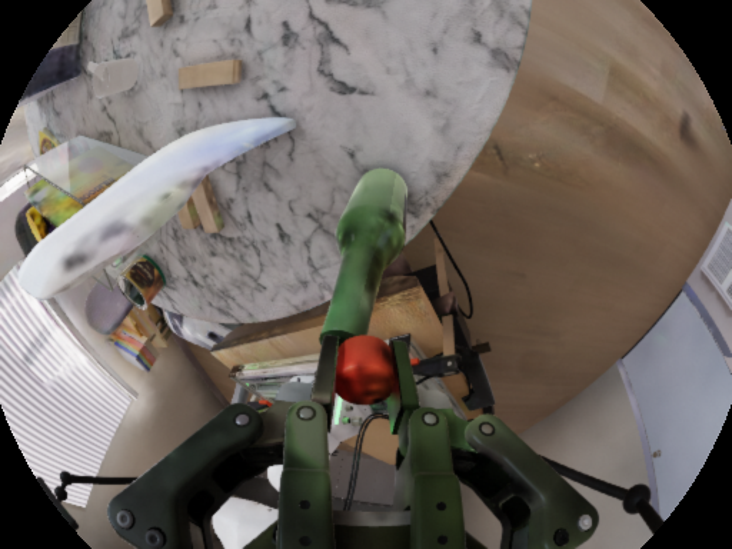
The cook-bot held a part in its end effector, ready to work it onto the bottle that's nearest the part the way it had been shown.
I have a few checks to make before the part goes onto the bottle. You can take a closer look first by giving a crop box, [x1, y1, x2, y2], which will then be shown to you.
[280, 280, 460, 460]
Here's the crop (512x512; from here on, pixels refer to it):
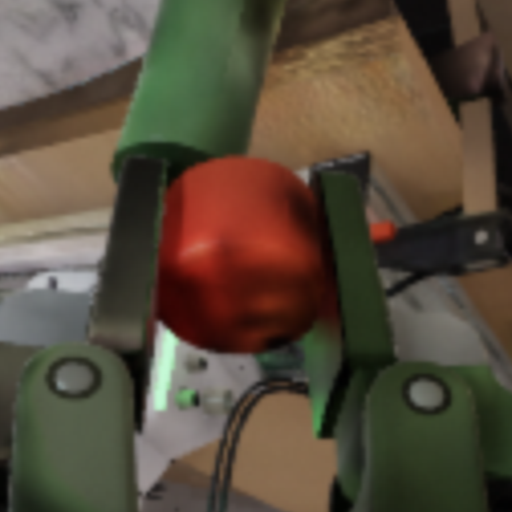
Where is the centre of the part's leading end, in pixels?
(239, 217)
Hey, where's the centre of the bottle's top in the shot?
(174, 183)
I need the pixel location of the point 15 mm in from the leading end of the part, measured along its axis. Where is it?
(240, 288)
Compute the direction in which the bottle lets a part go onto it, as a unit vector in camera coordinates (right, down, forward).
[0.15, -0.63, 0.76]
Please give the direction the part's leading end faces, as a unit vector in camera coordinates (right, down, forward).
[-0.02, -0.42, 0.91]
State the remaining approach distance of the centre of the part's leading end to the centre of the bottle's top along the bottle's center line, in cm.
0.39 cm
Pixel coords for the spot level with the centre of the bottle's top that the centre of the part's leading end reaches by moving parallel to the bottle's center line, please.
(243, 197)
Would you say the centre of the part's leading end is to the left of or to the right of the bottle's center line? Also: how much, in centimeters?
right, 1.10 cm
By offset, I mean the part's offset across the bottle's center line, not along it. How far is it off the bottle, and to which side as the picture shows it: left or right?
11.0 mm to the right
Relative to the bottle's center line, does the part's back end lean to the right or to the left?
right
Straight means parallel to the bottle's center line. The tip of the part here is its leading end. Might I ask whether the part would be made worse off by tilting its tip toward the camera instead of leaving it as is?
No
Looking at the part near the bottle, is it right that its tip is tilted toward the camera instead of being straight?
No
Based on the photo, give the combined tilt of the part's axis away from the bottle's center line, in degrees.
18°
